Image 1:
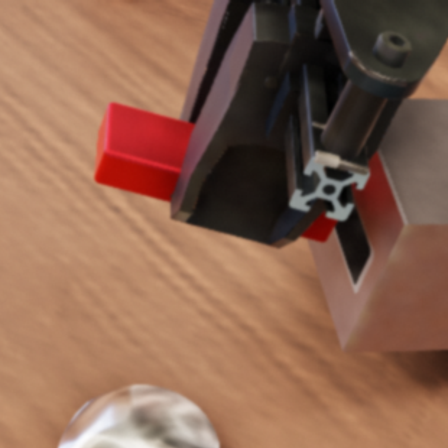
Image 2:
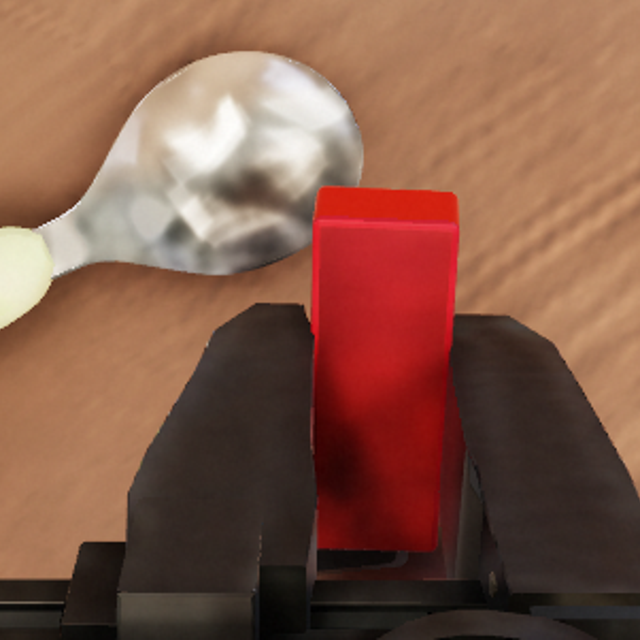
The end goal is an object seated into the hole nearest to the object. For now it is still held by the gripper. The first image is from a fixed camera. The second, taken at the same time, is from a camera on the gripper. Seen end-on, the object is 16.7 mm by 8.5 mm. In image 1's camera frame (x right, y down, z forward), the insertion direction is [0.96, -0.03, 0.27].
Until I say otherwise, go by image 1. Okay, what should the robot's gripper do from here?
Tilt the object's back end 14.6 deg toward the bottom of the picture and 5.1 deg to the near side, pivoting on its leading end. Turn it 4.4 deg clockwise, as seen from its back end. Shift the object 6.1 mm toward the bottom of the picture and 3.3 mm to the near side. Then push it straight in.
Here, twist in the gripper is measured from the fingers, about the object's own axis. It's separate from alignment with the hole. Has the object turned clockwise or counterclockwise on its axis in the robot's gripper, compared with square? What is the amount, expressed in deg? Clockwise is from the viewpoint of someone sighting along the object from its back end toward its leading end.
2.0 deg clockwise
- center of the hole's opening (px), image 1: (350, 233)
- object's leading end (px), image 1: (332, 203)
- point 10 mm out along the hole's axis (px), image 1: (304, 233)
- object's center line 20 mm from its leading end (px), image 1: (239, 178)
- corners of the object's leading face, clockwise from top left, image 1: (338, 161), (342, 215), (326, 245), (322, 191)
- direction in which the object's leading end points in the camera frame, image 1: [0.95, 0.23, 0.21]
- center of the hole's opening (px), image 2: (329, 544)
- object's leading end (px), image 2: (373, 530)
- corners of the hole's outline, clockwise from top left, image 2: (268, 527), (403, 512), (395, 562), (252, 578)
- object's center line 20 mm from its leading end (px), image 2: (378, 408)
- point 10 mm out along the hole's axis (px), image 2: (313, 482)
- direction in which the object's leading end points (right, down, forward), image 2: [-0.07, 0.87, 0.49]
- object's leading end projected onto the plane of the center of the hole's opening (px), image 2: (377, 546)
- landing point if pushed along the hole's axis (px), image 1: (344, 203)
